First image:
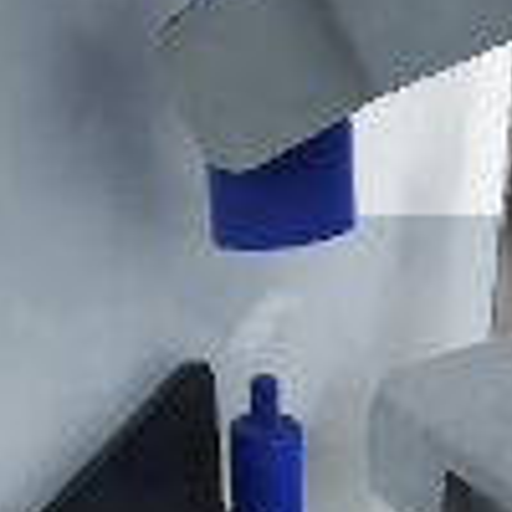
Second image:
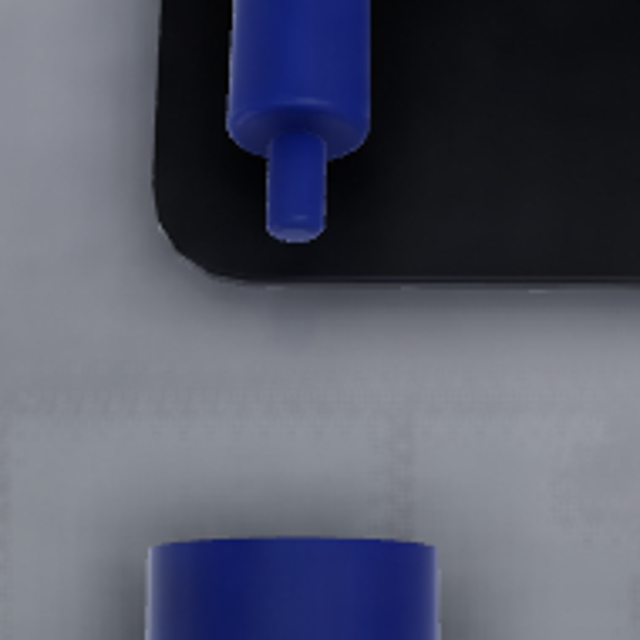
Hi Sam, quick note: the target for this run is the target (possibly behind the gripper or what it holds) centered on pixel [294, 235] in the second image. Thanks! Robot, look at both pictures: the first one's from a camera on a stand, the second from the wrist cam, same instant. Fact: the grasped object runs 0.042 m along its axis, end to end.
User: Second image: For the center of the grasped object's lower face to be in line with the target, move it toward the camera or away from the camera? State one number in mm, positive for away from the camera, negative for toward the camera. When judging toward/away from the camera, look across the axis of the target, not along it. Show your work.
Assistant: The second image: leading end at [293, 550], target at [294, 235]
The first image: leading end at [281, 230], target at [263, 377]
Let g be the gap along the axis, d the offset away from the second image's camera, and s the offset to the right in the second image
s ≈ 0.2 mm
In the second image it looks 20.6 mm out along the axis: 0.94 g + 0.33 d = 20.6
In the first image it looks 3.1 mm across the axis (right is positive): -0.95 d - 0.31 s = 3.1
Solving: g = 23.1 mm, d = -3.3 mm
=> 3.3

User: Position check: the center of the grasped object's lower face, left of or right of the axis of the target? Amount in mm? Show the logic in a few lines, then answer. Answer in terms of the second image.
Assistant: Leading end at [293, 550], target at [294, 235]
Gap along the axis ≈ 23.0 mm
Pushed straight on, it lands at [297, 220]
Its miss has a component of 2.3 px right
Scale that way ≈ 13.62 px/mm
Offset = 2.3 / 13.62 = 0.2 mm
=> right, 0.2 mm

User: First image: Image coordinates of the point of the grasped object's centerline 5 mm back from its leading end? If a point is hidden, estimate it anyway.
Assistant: [279, 194]

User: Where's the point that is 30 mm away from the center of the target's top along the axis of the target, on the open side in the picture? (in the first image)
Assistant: [255, 180]

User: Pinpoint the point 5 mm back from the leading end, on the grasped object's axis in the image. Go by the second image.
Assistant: [293, 631]

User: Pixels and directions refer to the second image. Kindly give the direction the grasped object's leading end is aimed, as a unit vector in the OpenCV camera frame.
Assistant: [0.00, -0.93, 0.36]

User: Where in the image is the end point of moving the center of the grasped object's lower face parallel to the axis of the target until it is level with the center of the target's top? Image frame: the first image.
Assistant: [285, 379]

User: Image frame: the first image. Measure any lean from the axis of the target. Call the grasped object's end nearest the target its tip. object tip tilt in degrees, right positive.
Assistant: 2

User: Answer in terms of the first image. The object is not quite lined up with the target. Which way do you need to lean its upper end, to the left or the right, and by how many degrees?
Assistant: To the right, 2°
